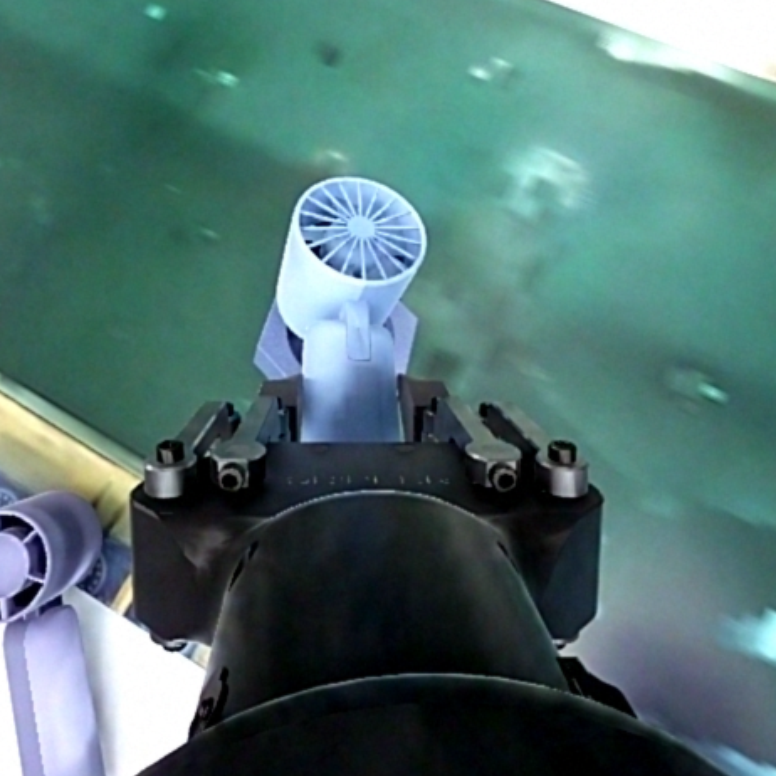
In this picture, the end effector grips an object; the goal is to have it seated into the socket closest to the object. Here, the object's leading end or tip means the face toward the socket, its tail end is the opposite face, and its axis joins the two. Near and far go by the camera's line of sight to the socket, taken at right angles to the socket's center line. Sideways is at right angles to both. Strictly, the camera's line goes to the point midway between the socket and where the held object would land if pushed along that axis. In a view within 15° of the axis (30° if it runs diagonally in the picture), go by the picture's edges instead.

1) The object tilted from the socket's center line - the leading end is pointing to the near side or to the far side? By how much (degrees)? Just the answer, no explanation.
near side, 8°
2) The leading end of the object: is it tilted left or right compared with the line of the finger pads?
left
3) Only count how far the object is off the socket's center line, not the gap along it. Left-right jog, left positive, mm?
-11.1 mm
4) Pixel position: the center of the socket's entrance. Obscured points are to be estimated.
(341, 331)
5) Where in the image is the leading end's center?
(331, 301)
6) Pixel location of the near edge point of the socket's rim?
(317, 378)
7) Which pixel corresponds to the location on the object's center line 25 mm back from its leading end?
(344, 270)
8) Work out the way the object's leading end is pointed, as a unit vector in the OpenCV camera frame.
[-0.23, 0.56, 0.80]
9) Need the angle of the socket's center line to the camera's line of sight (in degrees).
24°
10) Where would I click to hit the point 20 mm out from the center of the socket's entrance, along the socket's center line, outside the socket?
(349, 316)
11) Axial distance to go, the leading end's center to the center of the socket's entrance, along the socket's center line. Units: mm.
31.6 mm
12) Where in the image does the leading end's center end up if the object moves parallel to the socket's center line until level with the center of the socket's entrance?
(319, 325)
